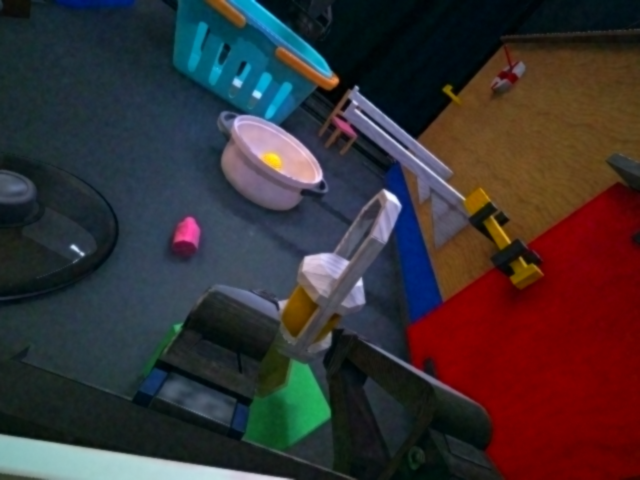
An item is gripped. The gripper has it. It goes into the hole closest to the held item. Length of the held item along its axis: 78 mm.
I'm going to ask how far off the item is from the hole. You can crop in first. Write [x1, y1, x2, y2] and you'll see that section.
[140, 90, 510, 460]
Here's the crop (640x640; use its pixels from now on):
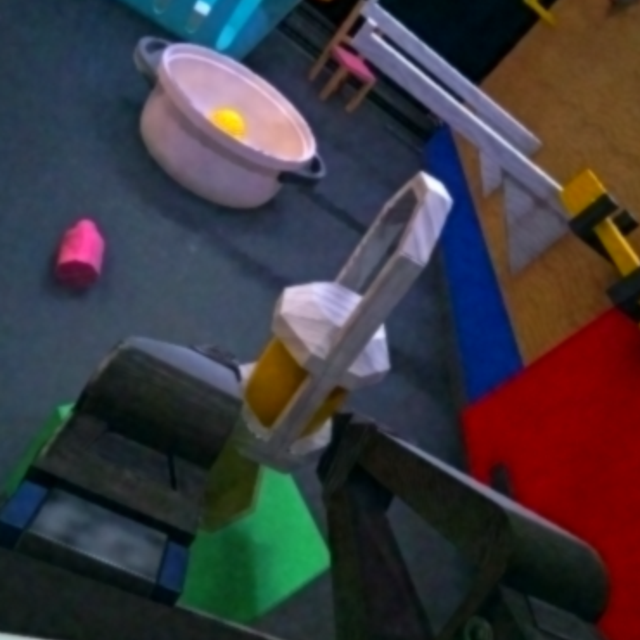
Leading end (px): (269, 422)
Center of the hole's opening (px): (206, 459)
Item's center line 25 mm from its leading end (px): (314, 358)
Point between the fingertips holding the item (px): (278, 389)
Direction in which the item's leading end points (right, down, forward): [-0.49, 0.78, 0.40]
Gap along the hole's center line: 29.9 mm
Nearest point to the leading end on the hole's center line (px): (258, 410)
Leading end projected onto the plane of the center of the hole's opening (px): (216, 470)
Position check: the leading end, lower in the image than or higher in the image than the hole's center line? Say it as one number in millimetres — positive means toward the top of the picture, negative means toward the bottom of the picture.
-4.6
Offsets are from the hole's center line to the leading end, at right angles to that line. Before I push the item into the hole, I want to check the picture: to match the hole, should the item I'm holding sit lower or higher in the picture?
higher
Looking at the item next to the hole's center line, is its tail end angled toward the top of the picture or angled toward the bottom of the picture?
Up
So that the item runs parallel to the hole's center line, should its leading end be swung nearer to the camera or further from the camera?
Further
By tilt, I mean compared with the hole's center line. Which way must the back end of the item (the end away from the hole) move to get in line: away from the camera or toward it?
Toward it
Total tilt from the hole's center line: 11.0°
